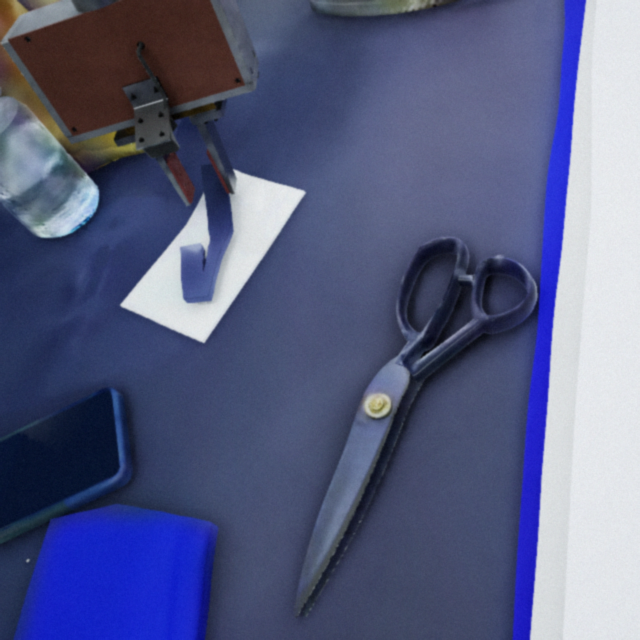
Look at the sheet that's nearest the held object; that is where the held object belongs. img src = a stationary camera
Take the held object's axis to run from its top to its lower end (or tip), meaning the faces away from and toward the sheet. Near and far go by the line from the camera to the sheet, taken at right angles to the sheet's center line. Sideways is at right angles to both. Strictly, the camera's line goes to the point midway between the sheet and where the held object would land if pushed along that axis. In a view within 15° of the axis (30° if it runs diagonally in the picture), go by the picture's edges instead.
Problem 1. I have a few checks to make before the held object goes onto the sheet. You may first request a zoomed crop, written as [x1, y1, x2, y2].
[0, 70, 390, 460]
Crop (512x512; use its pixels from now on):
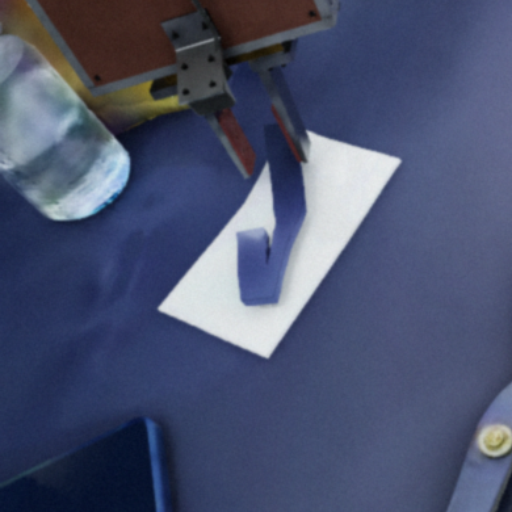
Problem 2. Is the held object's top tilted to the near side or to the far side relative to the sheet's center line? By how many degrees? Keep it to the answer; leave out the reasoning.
3° to the near side
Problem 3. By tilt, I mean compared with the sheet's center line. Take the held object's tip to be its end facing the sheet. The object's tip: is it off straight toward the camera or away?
Away, by 3°.
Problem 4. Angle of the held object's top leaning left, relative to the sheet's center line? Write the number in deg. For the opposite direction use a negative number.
-1
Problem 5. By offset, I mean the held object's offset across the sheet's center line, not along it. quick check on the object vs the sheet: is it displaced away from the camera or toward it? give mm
away from the camera, 6 mm
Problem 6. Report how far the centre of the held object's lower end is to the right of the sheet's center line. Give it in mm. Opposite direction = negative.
5
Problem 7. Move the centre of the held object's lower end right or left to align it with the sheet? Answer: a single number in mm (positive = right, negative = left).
-5
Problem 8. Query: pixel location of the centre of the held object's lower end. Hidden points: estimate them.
(277, 210)
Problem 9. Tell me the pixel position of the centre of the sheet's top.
(279, 227)
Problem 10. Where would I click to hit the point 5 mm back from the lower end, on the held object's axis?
(274, 204)
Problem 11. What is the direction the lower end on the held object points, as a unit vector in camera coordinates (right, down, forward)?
[0.28, 0.53, 0.80]
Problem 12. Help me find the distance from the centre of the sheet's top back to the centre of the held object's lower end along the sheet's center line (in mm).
8
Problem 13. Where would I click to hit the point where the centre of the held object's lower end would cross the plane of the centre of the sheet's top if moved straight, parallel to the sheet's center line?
(282, 218)
